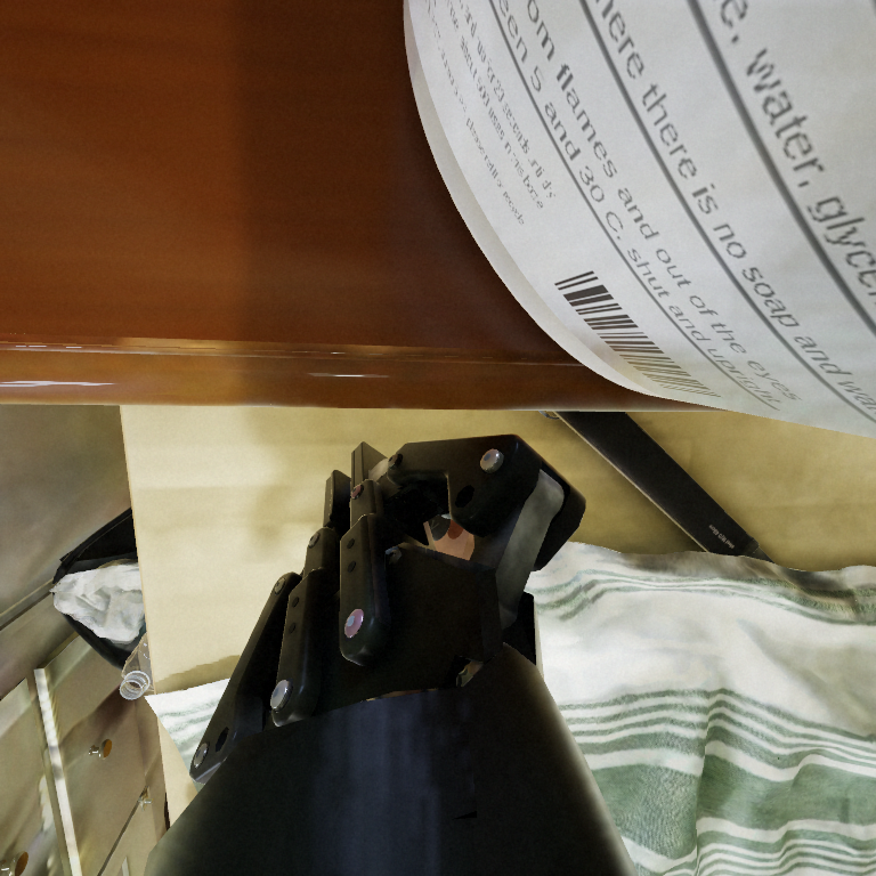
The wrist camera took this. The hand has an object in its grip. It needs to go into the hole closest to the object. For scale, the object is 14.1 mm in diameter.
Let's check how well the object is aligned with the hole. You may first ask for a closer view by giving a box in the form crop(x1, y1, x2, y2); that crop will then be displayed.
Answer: crop(400, 480, 520, 600)
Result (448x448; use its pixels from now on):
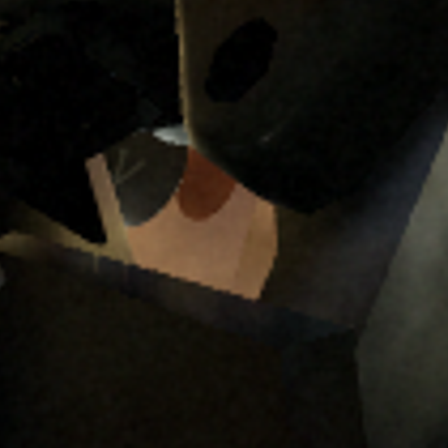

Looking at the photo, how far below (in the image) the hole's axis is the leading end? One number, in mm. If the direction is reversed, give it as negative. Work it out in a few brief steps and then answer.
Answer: Leading end at (159, 183), hole at (209, 163)
Gap along the axis ≈ 7.9 mm
Pushed straight in, it lands at (209, 200)
Its miss has a component of 35.0 px down in the image
Scale that way ≈ 7.79 px/mm
Offset = 35.0 / 7.79 = 4.5 mm
Answer: 4.5

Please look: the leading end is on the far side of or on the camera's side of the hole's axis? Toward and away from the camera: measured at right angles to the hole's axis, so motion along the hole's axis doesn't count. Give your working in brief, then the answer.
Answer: Leading end at (159, 183), hole at (209, 163)
Gap along the axis ≈ 7.9 mm
Pushed straight in, it lands at (209, 200)
Its miss has a component of 11.1 px towards the camera
Scale that way ≈ 4.19 px/mm
Offset = 11.1 / 4.19 = 2.6 mm
Answer: Camera's side

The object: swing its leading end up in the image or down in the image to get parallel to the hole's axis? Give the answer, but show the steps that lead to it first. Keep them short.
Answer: Leading end at (159, 183)
10 mm back along its center line: (101, 146)
If it were straight, that would be at (94, 160)
The difference has a component of 16.1 px up in the image
At about 8.15 px/mm, that's 16.1 / 8.15 = 2.0 mm
Its tail end leans asin(2.0 / 10) = 12° that way, so its leading end points down in the image
Answer: Up
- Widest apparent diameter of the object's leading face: 108 px
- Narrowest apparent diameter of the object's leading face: 55 px
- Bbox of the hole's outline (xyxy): [175, 107, 245, 221]
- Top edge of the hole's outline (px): (228, 107)
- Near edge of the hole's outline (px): (240, 174)
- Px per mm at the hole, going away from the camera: 4.1
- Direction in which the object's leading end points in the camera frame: [0.73, 0.55, 0.41]
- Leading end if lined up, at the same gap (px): (161, 146)
